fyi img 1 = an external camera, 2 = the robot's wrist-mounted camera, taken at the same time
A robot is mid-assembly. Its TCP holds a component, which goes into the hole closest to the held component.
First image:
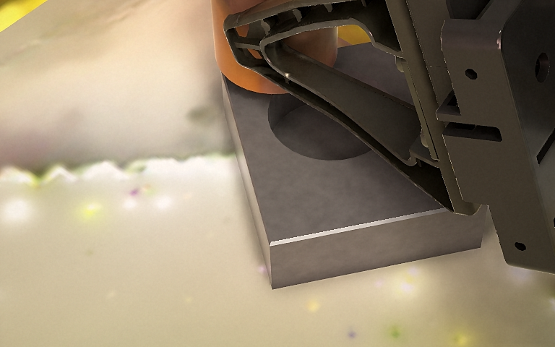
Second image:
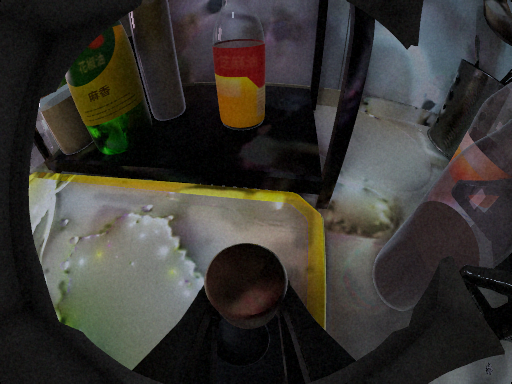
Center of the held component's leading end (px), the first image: (276, 50)
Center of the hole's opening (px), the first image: (331, 112)
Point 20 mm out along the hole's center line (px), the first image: (331, 59)
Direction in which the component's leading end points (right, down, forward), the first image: [0.02, 0.66, 0.75]
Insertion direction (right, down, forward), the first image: [0.03, 0.65, 0.76]
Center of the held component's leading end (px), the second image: (248, 299)
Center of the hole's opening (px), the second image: (238, 338)
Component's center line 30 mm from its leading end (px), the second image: (246, 284)
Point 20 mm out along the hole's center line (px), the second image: (234, 336)
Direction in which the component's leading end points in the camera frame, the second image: [0.00, 0.66, 0.75]
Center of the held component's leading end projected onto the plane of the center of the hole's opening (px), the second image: (248, 302)
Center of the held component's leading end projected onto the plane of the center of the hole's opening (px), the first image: (276, 69)
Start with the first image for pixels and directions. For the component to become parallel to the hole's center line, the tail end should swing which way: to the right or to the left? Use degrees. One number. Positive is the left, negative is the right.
0
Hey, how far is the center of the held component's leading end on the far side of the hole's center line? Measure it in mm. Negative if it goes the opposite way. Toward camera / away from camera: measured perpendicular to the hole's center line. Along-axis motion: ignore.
17
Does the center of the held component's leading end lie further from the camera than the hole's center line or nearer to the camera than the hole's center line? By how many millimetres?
Further, 17 mm
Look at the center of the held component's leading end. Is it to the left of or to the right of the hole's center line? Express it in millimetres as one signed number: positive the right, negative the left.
-15
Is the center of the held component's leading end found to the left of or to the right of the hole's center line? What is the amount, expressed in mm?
Left, 15 mm
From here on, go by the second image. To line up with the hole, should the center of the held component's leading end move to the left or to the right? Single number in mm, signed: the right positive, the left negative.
-6
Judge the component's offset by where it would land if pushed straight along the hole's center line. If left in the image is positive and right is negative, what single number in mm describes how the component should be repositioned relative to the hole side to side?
+6 mm
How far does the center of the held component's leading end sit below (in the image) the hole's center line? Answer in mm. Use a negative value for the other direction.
-22
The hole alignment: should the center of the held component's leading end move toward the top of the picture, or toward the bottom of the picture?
Down
